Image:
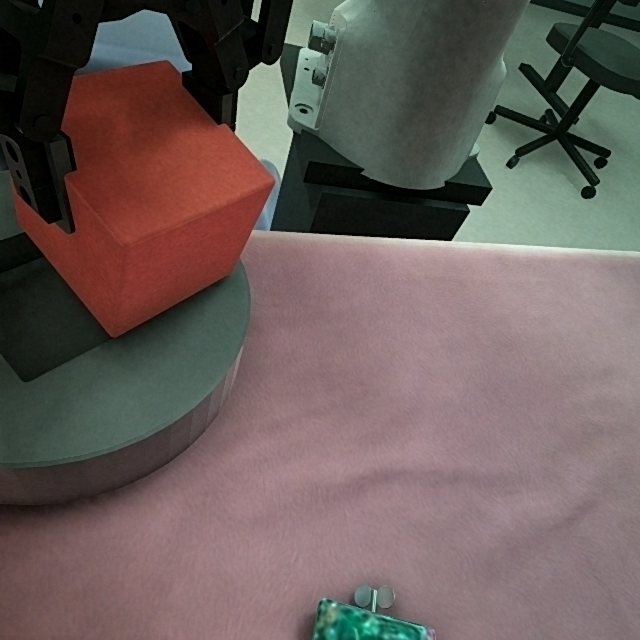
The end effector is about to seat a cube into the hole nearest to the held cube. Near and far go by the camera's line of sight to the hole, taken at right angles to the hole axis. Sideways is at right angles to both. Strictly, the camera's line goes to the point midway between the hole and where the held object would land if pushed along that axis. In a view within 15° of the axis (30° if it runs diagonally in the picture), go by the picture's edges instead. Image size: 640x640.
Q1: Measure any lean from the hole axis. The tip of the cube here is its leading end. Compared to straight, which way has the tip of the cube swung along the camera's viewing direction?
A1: Away from the camera

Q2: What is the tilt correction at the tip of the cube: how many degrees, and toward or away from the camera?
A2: 11° toward the camera

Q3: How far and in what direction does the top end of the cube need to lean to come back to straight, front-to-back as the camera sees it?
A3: 11° away from the camera

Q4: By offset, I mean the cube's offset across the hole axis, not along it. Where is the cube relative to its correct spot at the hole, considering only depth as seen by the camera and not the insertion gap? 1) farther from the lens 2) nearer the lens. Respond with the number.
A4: 1

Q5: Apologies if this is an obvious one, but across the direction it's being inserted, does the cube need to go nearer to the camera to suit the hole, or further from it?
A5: nearer

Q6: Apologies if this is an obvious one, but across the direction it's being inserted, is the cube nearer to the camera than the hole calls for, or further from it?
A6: further

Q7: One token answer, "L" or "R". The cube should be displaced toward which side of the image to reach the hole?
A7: L

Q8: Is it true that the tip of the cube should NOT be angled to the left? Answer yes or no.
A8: yes

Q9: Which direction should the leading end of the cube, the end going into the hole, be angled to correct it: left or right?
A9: right

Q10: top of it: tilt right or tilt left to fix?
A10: left
